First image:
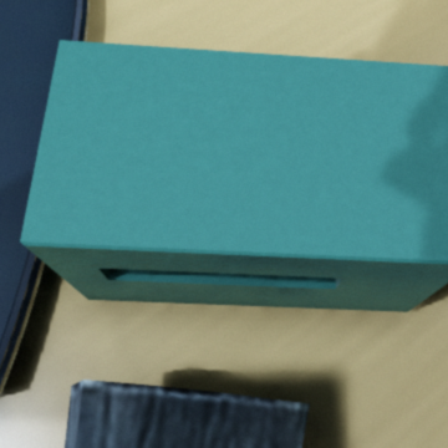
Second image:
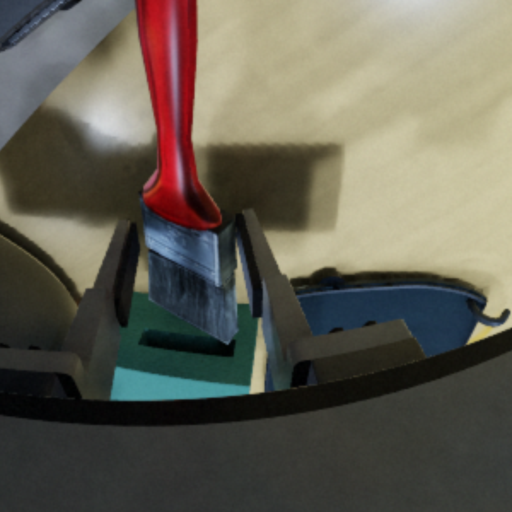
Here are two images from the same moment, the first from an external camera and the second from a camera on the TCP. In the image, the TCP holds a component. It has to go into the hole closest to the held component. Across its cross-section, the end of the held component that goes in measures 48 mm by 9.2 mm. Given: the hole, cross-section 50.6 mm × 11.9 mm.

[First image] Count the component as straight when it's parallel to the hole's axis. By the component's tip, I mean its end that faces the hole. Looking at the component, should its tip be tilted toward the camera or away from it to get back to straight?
toward
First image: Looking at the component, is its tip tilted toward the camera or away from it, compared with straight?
away
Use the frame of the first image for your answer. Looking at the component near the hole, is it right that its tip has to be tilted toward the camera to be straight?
Yes
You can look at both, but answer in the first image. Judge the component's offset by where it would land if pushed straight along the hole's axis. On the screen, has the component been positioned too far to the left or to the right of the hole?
It has been positioned too far to the left.
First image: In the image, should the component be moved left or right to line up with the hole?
Right
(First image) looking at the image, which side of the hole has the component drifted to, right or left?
left
